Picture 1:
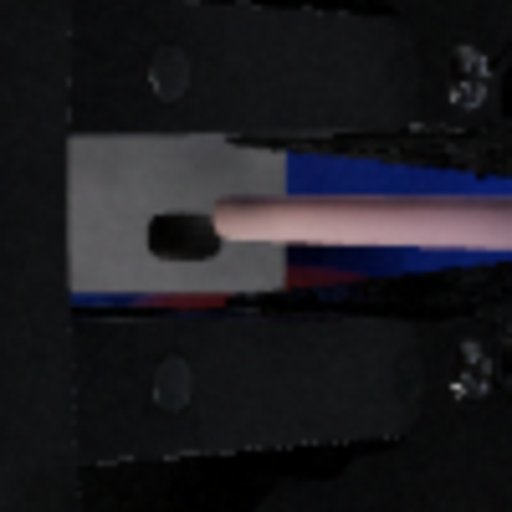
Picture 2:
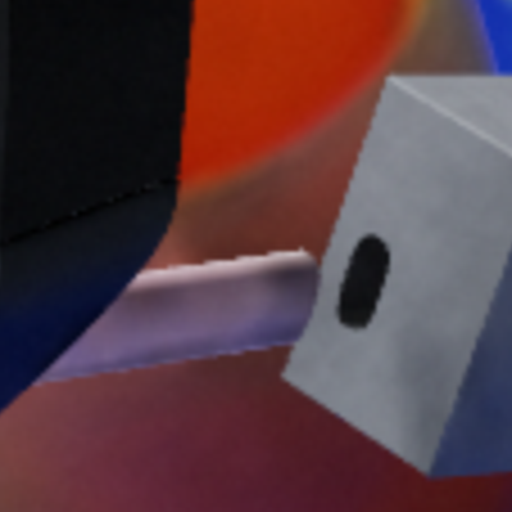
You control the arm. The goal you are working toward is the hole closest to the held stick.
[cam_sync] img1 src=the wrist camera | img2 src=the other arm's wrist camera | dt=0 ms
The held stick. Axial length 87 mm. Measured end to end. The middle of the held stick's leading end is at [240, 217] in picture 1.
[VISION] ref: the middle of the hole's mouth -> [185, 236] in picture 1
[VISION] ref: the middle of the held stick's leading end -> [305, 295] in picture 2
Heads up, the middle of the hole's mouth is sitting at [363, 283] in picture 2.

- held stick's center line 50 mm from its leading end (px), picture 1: [504, 222]
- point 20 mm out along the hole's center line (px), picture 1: [264, 244]
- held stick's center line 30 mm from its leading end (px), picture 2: [140, 320]
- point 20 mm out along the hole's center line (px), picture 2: [258, 287]
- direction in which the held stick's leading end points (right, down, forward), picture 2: [0.70, -0.23, 0.67]
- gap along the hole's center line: 15 mm
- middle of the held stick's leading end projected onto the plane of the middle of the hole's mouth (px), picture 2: [381, 292]
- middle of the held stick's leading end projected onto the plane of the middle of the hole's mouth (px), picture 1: [183, 212]

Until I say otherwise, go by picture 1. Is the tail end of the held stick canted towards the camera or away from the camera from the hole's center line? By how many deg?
away, 3°

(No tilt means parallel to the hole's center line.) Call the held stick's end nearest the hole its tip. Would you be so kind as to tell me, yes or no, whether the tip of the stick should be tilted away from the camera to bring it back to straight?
Yes

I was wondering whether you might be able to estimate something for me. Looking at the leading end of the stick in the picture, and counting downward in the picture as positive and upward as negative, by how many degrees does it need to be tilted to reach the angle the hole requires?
-2°

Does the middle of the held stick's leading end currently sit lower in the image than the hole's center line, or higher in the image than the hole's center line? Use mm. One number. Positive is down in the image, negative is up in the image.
-3

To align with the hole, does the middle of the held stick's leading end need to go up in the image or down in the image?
down
